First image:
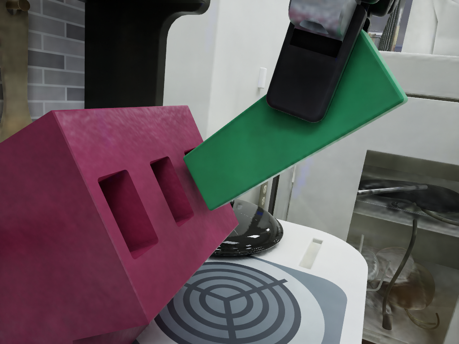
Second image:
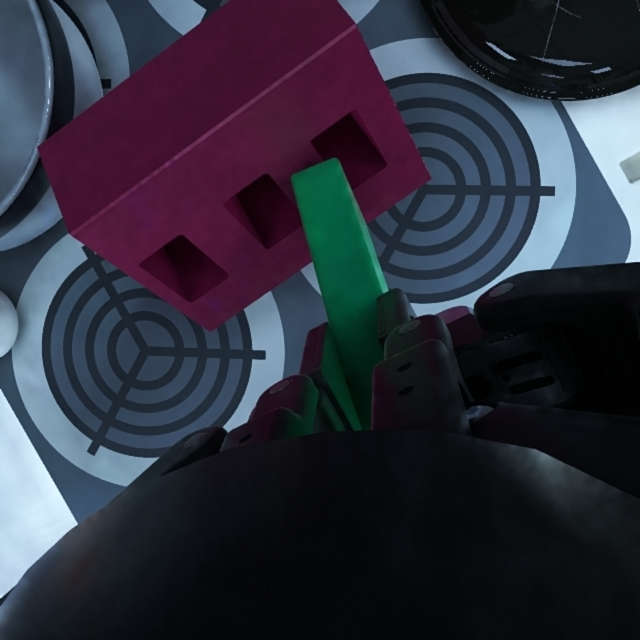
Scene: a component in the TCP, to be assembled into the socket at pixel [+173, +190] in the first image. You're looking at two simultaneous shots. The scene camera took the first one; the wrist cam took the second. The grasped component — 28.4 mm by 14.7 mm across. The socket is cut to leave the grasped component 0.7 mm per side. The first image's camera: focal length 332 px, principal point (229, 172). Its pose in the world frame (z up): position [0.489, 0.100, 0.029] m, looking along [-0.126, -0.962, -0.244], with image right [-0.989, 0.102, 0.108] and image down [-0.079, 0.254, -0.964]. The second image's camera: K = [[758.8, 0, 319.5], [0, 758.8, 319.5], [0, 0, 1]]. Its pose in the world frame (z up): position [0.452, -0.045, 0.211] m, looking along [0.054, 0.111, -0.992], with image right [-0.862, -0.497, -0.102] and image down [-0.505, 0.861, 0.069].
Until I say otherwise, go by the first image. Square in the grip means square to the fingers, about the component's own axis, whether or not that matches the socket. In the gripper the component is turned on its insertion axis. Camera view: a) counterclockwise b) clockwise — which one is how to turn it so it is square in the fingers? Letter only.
a
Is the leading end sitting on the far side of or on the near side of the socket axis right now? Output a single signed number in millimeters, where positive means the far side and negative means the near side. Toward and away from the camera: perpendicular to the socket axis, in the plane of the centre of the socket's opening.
18.1
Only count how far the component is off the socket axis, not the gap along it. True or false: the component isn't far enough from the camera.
False
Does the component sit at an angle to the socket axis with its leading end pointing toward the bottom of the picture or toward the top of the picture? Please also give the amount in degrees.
down, 9 degrees
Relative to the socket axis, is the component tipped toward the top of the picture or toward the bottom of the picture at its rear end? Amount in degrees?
up, 9 degrees
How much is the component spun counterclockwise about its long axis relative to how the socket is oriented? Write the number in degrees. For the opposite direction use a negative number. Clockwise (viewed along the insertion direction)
-7
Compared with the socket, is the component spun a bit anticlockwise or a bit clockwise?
clockwise
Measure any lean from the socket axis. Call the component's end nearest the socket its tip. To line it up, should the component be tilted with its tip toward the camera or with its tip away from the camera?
Tilt it 11° with its tip toward the camera.
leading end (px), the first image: (204, 181)
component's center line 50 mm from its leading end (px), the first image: (288, 127)
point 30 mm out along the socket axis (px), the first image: (232, 166)
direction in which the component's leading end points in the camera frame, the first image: [-0.70, 0.45, 0.56]
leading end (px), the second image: (328, 197)
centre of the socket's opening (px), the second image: (266, 213)
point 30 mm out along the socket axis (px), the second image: (308, 285)
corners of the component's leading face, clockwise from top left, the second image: (288, 173), (336, 154), (364, 219), (320, 236)
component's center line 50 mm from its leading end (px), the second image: (367, 327)
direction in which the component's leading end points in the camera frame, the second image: [-0.20, -0.76, 0.61]
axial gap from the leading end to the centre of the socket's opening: 6.3 mm
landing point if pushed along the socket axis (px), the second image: (319, 183)
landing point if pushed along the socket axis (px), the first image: (193, 186)
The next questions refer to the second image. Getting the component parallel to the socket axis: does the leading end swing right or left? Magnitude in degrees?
left, 11 degrees
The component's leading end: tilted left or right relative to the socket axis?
right
